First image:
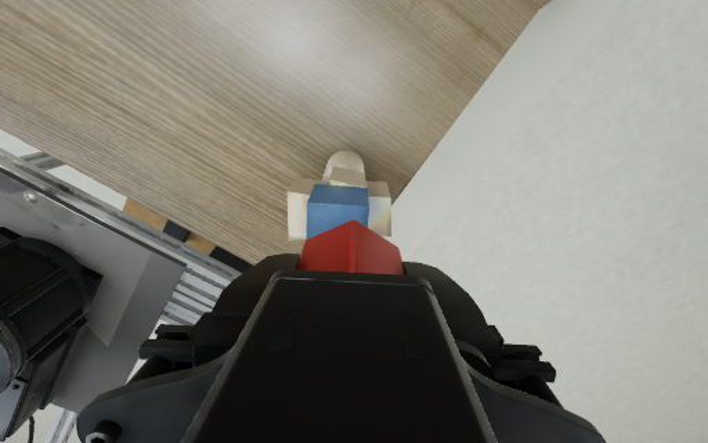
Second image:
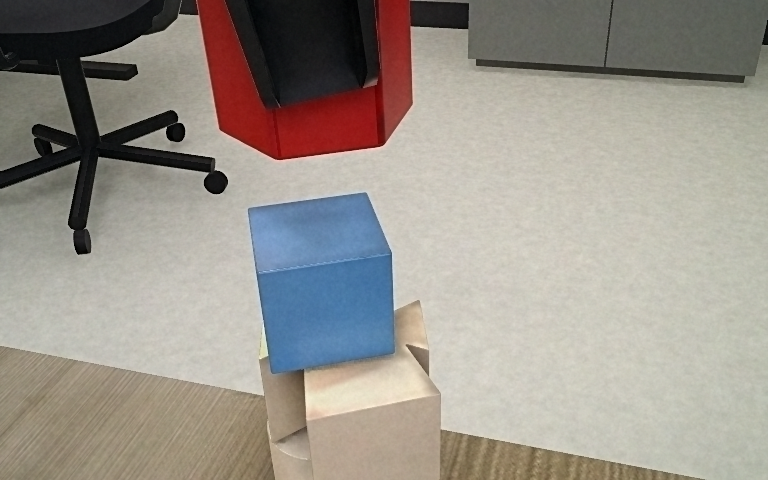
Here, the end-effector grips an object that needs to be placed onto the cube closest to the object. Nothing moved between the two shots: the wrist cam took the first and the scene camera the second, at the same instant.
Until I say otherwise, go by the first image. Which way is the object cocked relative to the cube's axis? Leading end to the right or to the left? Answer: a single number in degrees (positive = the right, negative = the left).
0

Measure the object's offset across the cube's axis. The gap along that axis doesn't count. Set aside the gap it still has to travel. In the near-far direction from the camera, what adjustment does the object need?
Move it nearer the camera.

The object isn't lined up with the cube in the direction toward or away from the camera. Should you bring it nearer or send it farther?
Nearer

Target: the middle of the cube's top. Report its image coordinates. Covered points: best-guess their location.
[336, 233]

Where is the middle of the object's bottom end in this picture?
[349, 267]

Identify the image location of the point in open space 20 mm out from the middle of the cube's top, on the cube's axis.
[333, 253]

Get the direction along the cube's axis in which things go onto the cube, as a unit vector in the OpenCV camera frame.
[0.01, -0.40, 0.92]

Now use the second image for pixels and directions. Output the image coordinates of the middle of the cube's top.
[315, 228]

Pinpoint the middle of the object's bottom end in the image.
[318, 118]

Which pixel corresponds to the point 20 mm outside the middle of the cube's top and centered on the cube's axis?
[308, 152]

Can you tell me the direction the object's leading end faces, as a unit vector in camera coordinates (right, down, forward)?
[0.05, 0.85, 0.53]

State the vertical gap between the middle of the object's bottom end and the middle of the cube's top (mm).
24.5

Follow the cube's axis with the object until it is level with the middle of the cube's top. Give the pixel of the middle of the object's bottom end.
[326, 211]

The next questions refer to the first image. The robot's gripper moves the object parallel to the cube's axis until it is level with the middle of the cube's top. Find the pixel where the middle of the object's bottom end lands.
[350, 241]

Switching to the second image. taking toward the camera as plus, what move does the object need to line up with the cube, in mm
+7.8 mm

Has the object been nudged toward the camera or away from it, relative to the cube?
Away from it
